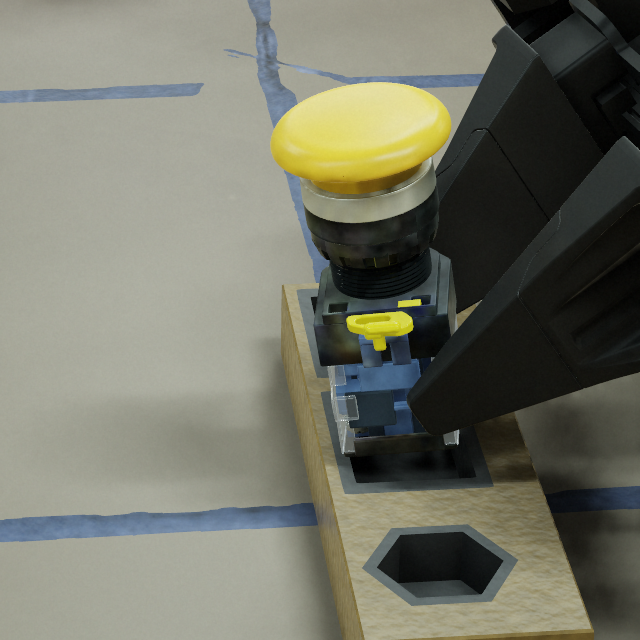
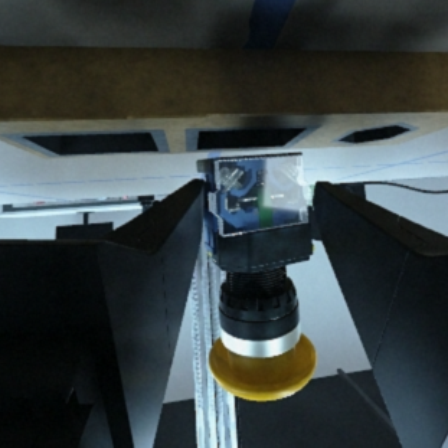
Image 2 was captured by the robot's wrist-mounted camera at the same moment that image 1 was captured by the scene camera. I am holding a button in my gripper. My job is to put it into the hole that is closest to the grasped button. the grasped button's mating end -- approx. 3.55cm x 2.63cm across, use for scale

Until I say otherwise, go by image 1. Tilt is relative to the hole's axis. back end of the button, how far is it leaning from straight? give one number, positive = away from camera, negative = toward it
-3.0°
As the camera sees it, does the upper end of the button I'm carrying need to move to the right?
Yes
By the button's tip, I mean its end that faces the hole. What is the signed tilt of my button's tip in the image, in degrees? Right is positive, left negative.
9.3°
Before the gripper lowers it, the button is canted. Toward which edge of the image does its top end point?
Left
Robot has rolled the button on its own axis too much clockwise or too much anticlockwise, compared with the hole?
clockwise
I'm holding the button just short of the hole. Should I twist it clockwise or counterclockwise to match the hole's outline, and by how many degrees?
Counterclockwise, 11.4 degrees.
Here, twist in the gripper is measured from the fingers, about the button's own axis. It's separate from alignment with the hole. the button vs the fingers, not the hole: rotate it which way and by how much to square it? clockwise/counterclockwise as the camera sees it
counterclockwise, 19.3°
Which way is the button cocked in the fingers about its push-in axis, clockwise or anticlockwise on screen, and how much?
clockwise, 19.3°
